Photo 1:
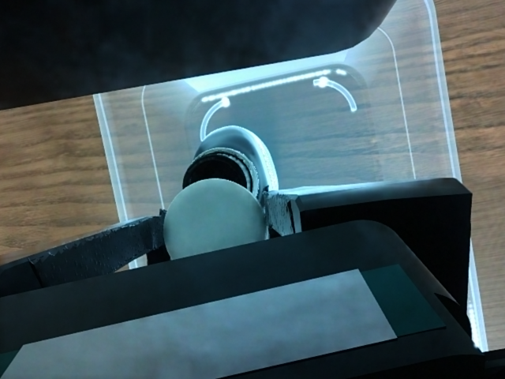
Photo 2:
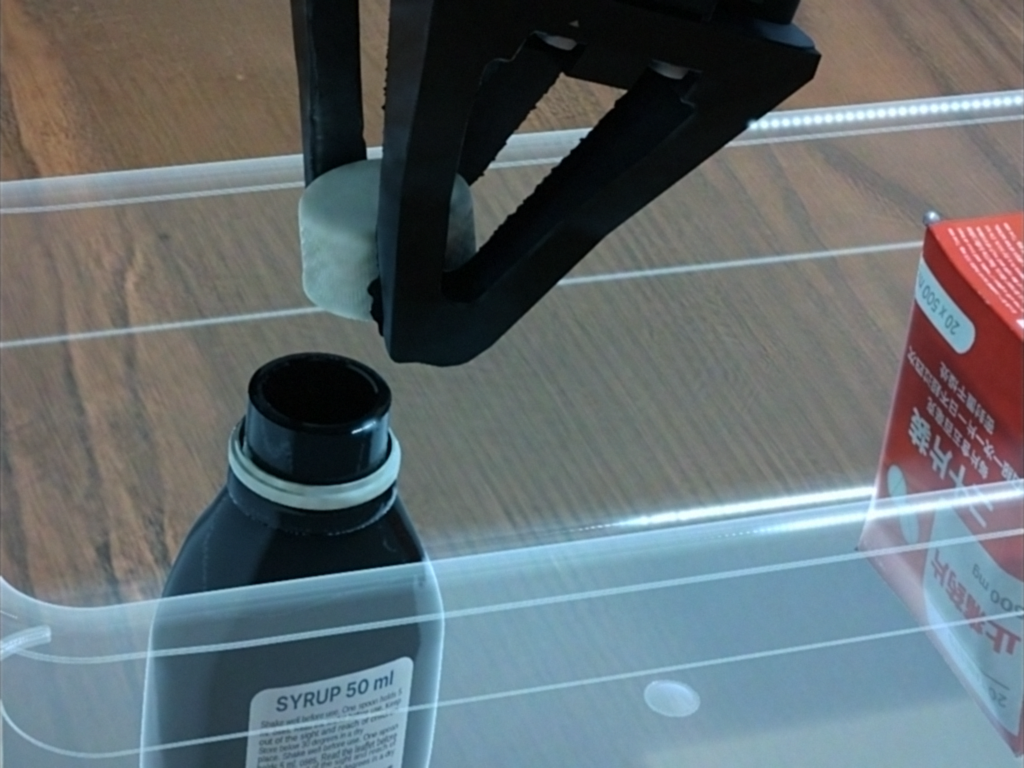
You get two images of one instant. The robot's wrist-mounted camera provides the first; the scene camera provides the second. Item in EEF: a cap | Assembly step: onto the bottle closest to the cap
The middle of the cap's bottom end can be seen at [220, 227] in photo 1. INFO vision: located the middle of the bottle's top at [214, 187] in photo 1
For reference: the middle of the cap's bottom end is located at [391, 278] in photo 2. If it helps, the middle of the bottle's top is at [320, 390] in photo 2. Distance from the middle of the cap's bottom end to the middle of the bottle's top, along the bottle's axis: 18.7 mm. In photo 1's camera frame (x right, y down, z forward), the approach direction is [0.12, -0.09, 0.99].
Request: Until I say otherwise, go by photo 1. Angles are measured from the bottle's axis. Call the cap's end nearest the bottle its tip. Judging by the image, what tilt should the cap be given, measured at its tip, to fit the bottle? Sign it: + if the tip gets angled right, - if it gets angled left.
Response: 5.1°

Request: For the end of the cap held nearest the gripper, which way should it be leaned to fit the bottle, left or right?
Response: left

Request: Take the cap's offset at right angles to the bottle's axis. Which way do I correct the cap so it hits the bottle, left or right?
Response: left

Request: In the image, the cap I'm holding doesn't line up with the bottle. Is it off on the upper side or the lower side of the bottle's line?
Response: lower

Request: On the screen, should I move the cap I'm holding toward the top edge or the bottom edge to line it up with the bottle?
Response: top

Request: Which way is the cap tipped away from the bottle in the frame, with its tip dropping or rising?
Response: dropping

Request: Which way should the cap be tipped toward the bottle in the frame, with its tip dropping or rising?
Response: rising
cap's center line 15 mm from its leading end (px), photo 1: [214, 229]
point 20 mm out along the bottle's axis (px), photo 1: [200, 192]
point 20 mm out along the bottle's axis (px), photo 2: [330, 291]
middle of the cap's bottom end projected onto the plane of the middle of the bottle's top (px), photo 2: [381, 369]
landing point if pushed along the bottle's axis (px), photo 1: [230, 217]

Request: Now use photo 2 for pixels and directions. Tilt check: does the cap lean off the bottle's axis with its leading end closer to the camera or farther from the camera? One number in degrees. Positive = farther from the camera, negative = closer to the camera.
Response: -3.5

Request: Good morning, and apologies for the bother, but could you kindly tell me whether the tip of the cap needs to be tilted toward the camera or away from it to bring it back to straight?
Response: Away

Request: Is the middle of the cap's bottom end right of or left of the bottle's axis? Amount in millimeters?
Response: right, 9.9 mm

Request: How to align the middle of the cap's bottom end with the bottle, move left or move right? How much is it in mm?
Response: left, 9.9 mm
